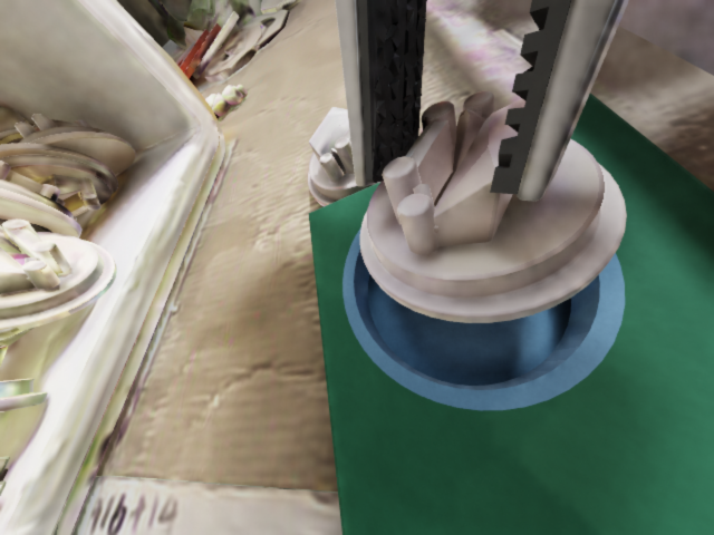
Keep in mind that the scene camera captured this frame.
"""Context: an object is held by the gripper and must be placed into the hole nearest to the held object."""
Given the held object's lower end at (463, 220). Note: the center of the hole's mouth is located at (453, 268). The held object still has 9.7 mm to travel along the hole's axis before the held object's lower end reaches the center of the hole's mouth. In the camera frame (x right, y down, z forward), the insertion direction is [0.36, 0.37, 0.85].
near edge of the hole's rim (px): (448, 386)
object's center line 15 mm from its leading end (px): (460, 182)
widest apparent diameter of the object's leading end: 254 px
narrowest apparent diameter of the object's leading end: 172 px
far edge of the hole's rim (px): (457, 181)
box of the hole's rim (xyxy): [353, 181, 599, 390]
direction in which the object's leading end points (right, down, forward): [0.40, 0.52, 0.75]
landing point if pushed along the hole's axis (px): (462, 235)
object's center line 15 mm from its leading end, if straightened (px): (465, 188)
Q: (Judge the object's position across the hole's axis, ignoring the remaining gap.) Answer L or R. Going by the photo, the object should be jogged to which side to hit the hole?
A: L
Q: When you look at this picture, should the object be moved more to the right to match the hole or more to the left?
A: left
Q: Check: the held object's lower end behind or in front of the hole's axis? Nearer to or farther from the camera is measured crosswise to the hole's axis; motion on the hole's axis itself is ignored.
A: behind
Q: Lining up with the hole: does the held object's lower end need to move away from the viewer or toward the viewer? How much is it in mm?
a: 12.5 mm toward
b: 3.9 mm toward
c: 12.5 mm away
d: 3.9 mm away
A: a
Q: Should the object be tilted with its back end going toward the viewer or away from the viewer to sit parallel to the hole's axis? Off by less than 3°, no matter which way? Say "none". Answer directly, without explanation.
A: toward
